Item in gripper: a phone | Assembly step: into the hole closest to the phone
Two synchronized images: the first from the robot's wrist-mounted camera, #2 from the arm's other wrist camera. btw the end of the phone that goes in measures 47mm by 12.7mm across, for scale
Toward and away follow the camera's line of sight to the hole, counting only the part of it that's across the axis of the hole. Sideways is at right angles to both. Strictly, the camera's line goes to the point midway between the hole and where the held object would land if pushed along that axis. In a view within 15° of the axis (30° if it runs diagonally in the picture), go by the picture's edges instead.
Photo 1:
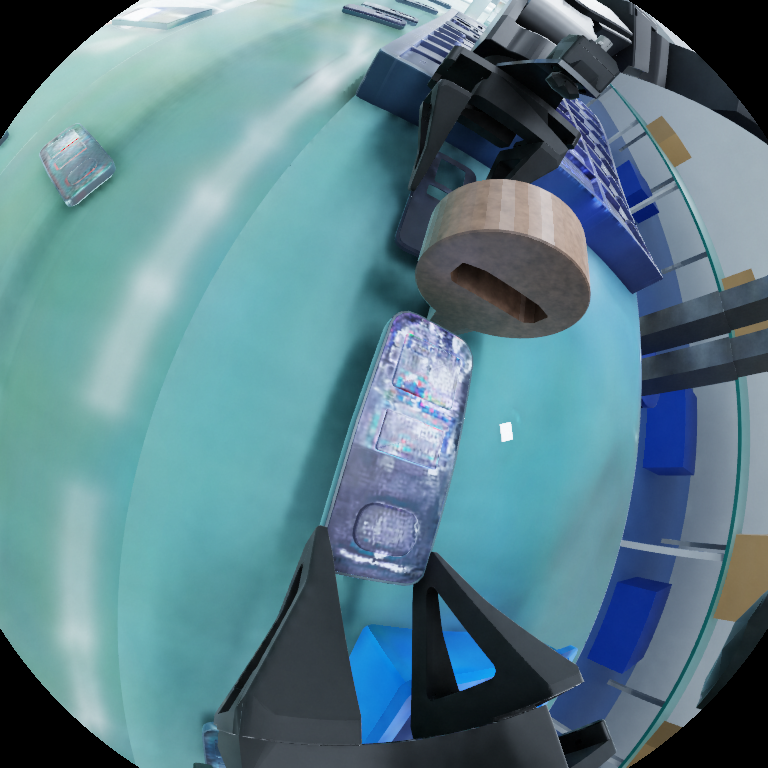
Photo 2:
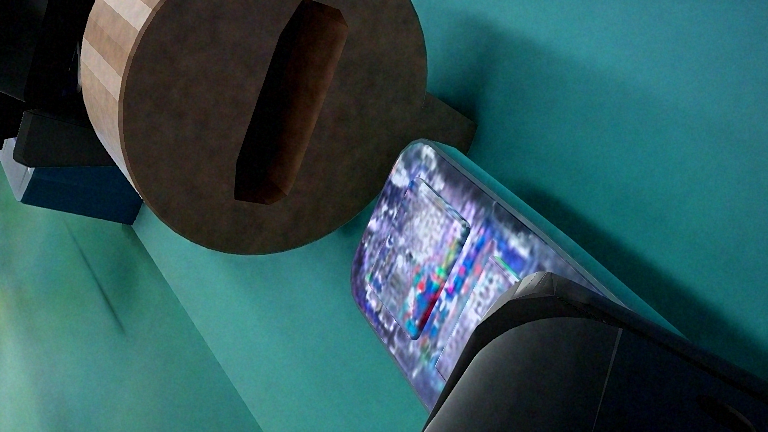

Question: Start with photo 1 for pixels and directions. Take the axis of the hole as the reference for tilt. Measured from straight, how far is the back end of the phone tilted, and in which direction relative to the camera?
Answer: 7.4°, toward the camera

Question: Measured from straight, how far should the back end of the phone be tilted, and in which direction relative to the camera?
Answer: 7.4°, away from the camera

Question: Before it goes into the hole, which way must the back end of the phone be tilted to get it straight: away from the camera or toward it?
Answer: The back end must be tilted 7.4° away from the camera.

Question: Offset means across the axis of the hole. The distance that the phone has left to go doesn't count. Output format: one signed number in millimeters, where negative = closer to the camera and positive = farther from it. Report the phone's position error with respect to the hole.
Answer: 16.4

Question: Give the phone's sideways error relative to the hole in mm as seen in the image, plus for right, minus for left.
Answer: -28.4 mm

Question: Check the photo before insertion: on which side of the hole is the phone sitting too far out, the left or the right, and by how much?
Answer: The left, 28.4 mm
